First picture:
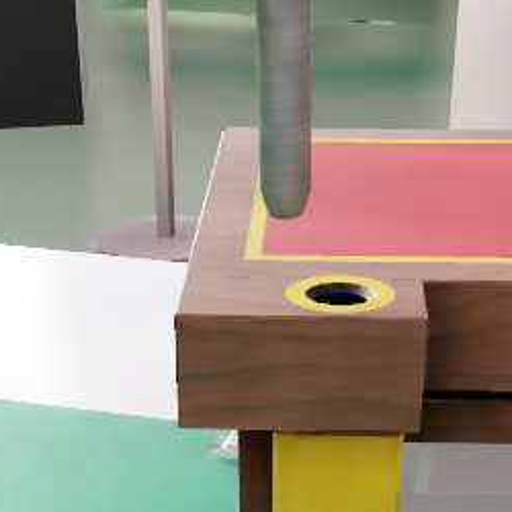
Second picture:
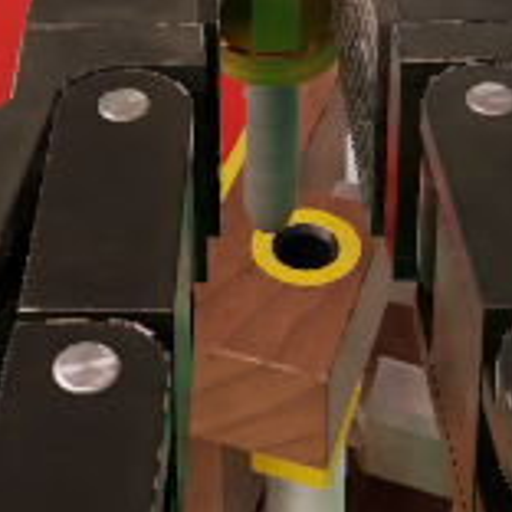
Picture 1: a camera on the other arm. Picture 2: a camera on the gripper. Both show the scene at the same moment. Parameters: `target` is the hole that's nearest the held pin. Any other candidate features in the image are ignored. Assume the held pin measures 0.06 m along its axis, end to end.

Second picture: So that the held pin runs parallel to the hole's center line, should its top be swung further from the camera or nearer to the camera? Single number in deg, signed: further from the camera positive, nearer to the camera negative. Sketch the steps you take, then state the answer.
If it were straight, the held pin would be seen about 50° from end-on
It's seen about 48° from end-on
Its top leans 50 - 48 = 2° nearer to the camera, so its bottom points further from the camera
Answer: 2
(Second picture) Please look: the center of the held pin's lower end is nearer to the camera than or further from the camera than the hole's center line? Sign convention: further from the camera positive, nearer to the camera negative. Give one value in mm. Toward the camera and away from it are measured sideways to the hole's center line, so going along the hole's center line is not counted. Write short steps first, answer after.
The second picture: bottom at (270, 222), hole at (305, 245)
The first picture: bottom at (286, 215), hole at (340, 293)
Let g be the gap along the axis, d the offset away from the second picture's camera, and s the offset to the right in the second picture
s ≈ -4.1 mm
In the second picture it looks 2.4 mm out along the axis: 0.75 g + 0.66 d + 0.01 s = 2.4
In the first picture it looks -6.6 mm across the axis (right is positive): 0.95 d + 0.3 s = -6.6
Solving: g = 8.2 mm, d = -5.7 mm
Answer: -5.7
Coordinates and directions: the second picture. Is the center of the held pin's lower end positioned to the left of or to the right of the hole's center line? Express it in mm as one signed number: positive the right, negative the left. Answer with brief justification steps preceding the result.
Bottom at (270, 222), hole at (305, 245)
Gap along the axis ≈ 8.1 mm
Pushed straight in, it lands at (271, 278)
Its miss has a component of 34.7 px to the left
Scale that way ≈ 8.51 px/mm
Offset = 34.7 / 8.51 = 4.1 mm
Answer: -4.1
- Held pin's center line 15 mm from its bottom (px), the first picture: (284, 74)
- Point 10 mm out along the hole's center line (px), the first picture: (343, 205)
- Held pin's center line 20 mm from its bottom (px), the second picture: (272, 79)
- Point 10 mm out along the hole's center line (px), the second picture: (306, 178)
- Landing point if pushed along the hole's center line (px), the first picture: (285, 286)
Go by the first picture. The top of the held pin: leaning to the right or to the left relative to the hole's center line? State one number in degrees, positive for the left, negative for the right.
1
